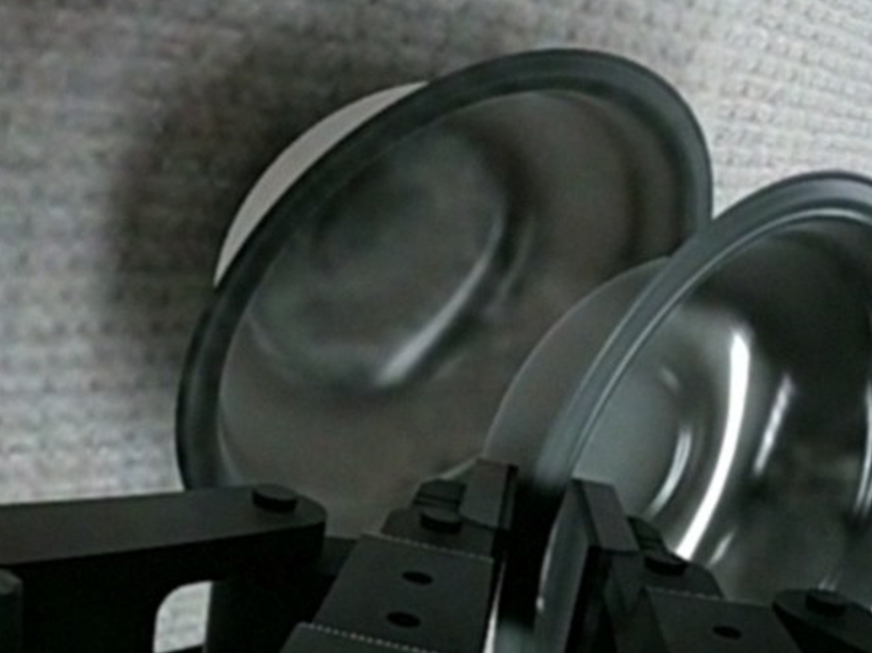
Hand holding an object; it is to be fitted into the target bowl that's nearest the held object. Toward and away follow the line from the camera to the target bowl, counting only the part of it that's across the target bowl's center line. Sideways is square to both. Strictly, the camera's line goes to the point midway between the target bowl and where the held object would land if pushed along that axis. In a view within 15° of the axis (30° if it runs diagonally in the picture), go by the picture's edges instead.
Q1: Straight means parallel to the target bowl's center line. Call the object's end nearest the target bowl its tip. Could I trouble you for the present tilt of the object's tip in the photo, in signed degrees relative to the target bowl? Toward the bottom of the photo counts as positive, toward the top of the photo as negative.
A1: +13.2°

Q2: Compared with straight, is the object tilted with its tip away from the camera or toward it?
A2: It's tilted with its tip away from the camera.

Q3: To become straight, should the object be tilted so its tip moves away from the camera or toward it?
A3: It should be tilted so its tip moves toward the camera.

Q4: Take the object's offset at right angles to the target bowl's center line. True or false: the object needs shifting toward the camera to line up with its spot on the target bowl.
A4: True
